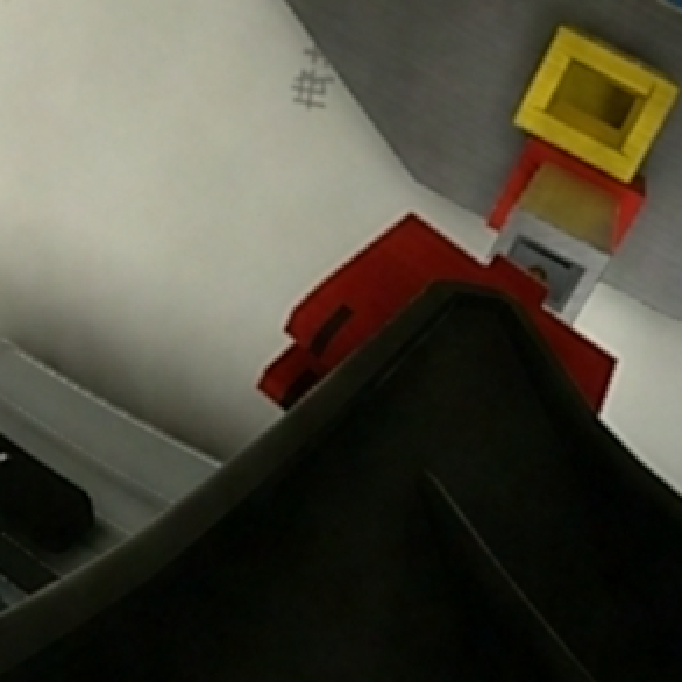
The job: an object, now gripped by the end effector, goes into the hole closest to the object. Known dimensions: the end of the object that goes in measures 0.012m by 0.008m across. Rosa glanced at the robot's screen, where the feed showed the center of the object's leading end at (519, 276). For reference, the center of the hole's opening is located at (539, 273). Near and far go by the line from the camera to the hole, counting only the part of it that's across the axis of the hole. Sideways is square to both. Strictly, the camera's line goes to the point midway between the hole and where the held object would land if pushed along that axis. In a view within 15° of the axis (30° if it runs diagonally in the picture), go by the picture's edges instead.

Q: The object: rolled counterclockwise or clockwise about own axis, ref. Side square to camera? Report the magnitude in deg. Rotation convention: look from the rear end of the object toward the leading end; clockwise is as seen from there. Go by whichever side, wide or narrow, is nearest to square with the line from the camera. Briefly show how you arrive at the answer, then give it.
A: Across its leading end, its midline runs from (493, 257) to (545, 295)
Square to the camera, that would run from (493, 258) to (546, 294)
So it's rolled about 1° clockwise
Answer: clockwise, 1°

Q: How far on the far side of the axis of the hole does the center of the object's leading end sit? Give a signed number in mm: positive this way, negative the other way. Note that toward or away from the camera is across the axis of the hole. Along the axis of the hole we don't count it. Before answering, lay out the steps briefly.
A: Leading end at (519, 276), hole at (539, 273)
Gap along the axis ≈ 11.2 mm
Pushed straight in, it lands at (529, 256)
Its miss has a component of 12.0 px closer to the camera
Scale that way ≈ 4.56 px/mm
Offset = 12.0 / 4.56 = 2.6 mm
Answer: -2.6

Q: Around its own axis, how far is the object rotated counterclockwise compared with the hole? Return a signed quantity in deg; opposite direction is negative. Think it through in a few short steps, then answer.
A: Across its leading end, its midline runs from (493, 257) to (545, 295)
Matched to the hole, that would run from (492, 260) to (547, 292)
So it's rolled about 6° clockwise
Answer: -6

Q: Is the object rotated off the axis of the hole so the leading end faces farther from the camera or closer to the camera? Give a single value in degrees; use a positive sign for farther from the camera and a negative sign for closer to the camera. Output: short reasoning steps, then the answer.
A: If it were straight, the object would be seen about 24° from end-on
It's seen about 31° from end-on
Its rear end leans 31 - 24 = 7° farther from the camera, so its leading end points closer to the camera
Answer: -7
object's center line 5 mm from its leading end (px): (511, 288)
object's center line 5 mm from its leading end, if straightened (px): (514, 286)
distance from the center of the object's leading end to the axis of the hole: 4.3 mm
